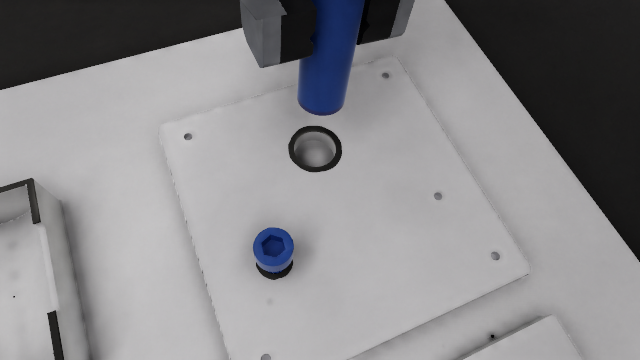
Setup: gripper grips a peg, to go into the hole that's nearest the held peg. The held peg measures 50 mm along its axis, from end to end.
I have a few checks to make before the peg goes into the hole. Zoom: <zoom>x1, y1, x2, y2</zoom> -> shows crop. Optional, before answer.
<zoom>200, 0, 440, 240</zoom>
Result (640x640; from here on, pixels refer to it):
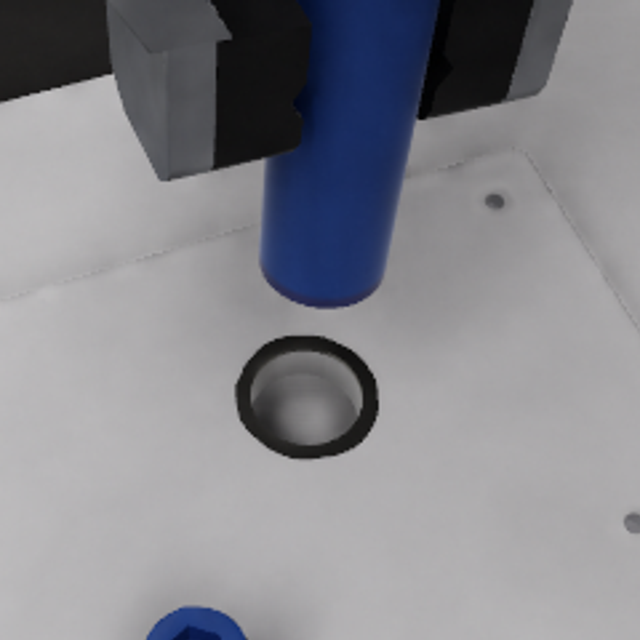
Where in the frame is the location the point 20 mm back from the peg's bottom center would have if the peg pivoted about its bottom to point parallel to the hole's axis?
(335, 153)
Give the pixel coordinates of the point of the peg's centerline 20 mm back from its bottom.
(338, 138)
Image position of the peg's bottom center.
(322, 262)
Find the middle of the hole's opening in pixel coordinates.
(306, 395)
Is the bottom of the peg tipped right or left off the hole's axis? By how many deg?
1° left
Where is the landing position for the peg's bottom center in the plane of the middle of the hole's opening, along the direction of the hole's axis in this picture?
(306, 394)
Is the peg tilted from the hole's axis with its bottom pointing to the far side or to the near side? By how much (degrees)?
6° to the near side
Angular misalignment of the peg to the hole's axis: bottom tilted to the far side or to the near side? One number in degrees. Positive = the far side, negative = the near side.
-6
